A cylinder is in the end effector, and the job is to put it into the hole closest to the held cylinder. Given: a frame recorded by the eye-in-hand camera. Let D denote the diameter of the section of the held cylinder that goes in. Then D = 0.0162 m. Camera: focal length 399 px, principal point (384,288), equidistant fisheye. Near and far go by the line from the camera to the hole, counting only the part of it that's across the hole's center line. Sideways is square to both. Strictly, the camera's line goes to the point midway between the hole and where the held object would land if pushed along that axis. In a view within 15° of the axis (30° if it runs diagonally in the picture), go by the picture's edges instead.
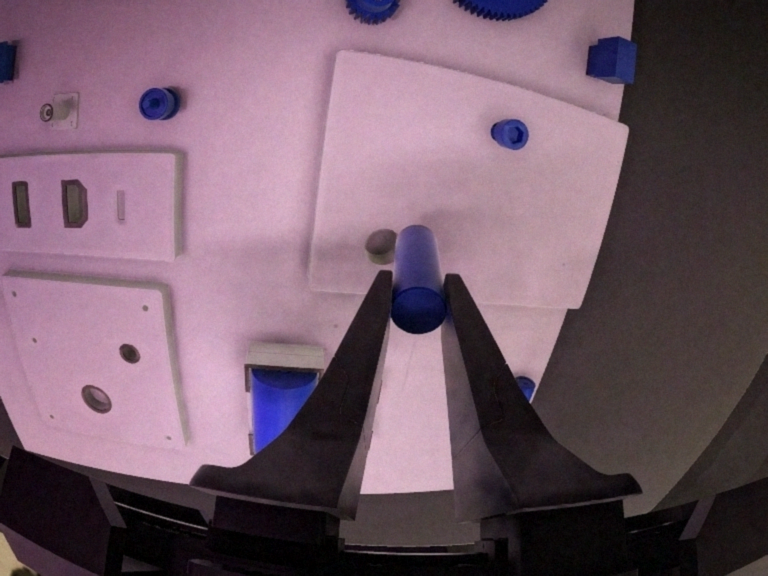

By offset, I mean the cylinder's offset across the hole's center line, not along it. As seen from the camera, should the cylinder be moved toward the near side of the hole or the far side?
far
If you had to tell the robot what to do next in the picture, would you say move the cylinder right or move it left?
I'd say move it left.
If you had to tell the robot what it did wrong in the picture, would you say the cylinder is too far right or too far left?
I'd say it's too far right.
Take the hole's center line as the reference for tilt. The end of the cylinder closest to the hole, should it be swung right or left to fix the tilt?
It should be swung left.
